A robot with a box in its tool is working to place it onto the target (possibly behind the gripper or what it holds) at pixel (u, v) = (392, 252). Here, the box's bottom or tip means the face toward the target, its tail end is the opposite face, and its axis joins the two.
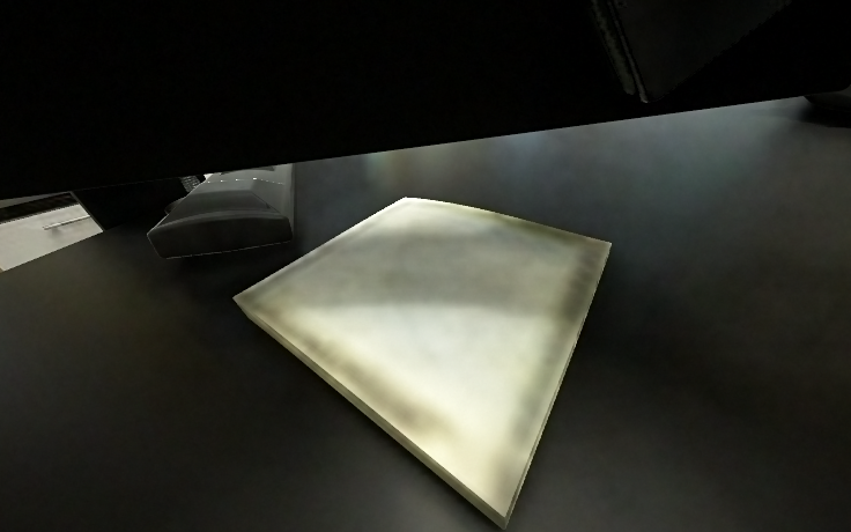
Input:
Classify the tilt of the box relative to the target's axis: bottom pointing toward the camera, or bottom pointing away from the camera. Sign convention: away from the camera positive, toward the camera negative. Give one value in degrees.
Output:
1
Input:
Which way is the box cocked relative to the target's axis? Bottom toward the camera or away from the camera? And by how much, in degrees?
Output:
away, 1°
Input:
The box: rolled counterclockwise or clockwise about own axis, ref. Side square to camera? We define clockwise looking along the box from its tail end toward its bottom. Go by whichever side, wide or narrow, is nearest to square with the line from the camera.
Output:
clockwise
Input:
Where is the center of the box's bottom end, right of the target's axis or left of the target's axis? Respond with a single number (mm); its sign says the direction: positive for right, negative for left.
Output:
0
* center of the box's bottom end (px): (367, 127)
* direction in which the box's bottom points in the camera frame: [0.13, 0.79, 0.60]
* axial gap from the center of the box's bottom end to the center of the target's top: 33 mm
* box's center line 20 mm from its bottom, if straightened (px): (344, 4)
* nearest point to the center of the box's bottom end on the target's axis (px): (369, 127)
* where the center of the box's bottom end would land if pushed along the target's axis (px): (391, 252)
